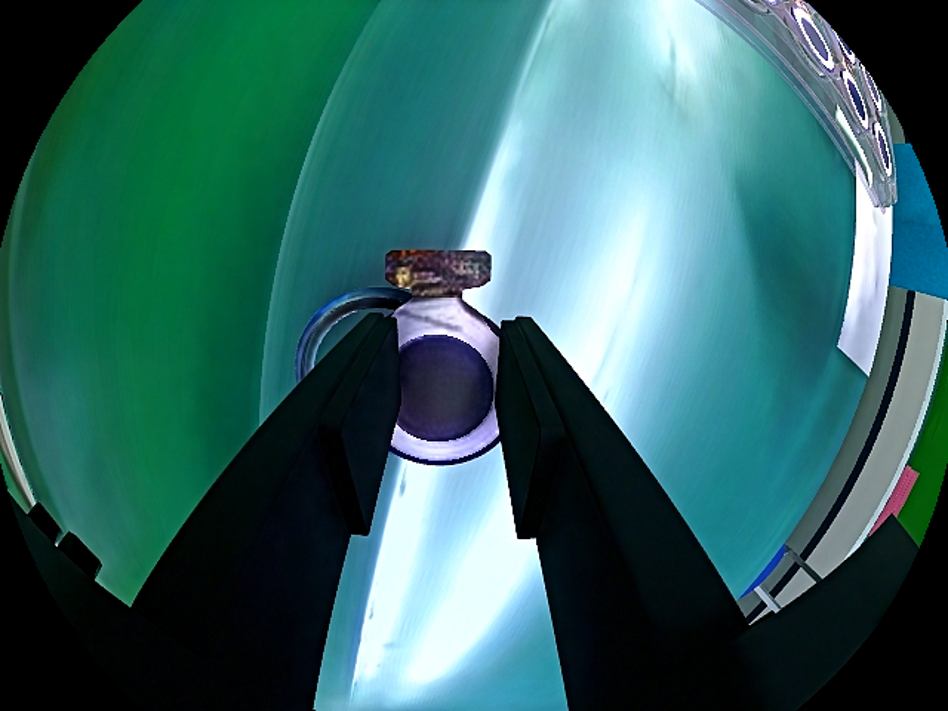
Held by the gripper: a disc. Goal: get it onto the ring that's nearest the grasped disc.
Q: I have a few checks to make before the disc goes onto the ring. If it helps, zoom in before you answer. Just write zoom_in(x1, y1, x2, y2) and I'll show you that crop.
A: zoom_in(180, 90, 680, 590)
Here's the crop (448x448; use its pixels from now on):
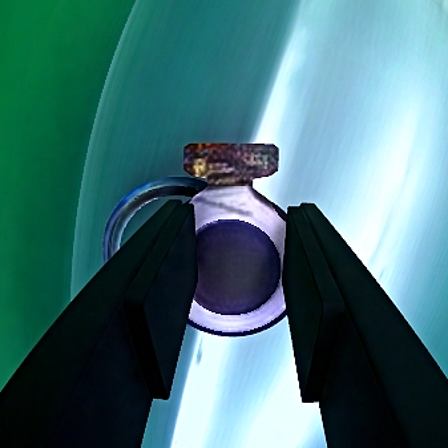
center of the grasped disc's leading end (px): [230, 243]
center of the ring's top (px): [176, 260]
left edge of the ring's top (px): [100, 241]
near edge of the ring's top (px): [193, 179]
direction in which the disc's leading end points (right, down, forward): [-0.05, -0.24, 0.97]
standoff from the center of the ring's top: 5.2 mm
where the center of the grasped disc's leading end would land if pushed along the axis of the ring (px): [229, 238]
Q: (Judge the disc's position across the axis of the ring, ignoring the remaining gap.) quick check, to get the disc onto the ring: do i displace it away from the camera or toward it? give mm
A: away from the camera, 10.4 mm
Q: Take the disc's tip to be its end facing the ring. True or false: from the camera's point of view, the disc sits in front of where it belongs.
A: True
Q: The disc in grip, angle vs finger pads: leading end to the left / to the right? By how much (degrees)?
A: Hard to tell from this view: somewhere between 4.0° left and 27.0° right. I'd look again from closer, or from another side.
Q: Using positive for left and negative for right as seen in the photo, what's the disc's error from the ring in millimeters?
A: -14.1 mm
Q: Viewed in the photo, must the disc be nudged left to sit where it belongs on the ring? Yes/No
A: Yes
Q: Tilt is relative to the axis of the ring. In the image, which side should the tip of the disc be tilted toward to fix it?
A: Left
